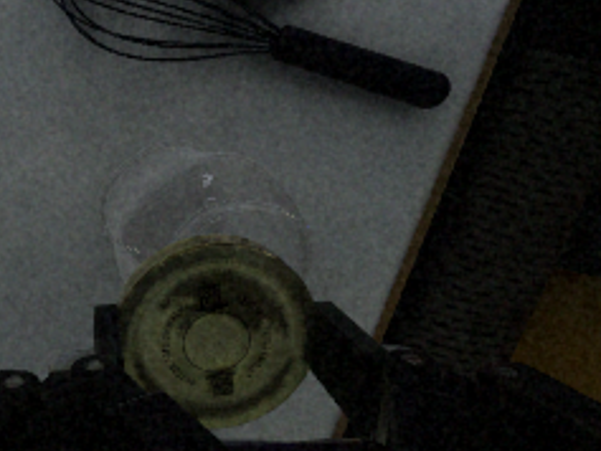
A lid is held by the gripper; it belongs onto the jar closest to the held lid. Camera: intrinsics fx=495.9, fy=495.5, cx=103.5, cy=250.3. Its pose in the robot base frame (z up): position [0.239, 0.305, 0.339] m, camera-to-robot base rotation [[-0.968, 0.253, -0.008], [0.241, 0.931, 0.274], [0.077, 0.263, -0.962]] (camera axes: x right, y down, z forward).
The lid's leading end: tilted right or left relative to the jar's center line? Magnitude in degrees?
4 deg right
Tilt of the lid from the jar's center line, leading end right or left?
right
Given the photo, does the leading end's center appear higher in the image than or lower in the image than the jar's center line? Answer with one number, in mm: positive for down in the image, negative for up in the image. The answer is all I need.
+9.0
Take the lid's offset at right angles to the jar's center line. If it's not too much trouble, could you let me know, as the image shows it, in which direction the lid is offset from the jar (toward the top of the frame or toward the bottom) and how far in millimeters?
Toward the bottom of the frame, 9.0 mm
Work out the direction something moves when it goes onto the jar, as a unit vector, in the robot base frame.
[0.00, 0.00, -1.00]
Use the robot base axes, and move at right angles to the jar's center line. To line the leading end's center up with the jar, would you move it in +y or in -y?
-y
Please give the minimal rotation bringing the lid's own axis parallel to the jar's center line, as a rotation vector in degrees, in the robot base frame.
[1, -4, 0]
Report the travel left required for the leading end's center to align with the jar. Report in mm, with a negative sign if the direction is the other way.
-19.2
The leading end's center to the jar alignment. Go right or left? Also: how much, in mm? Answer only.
19.2 mm right
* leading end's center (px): (208, 327)
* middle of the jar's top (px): (249, 285)
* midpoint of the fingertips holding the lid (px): (206, 321)
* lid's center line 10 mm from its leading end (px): (215, 341)
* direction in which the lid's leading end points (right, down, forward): [-0.01, -0.29, 0.96]
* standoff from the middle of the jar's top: 15.7 mm
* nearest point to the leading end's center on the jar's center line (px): (266, 301)
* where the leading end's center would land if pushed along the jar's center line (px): (196, 310)
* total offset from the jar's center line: 21.2 mm
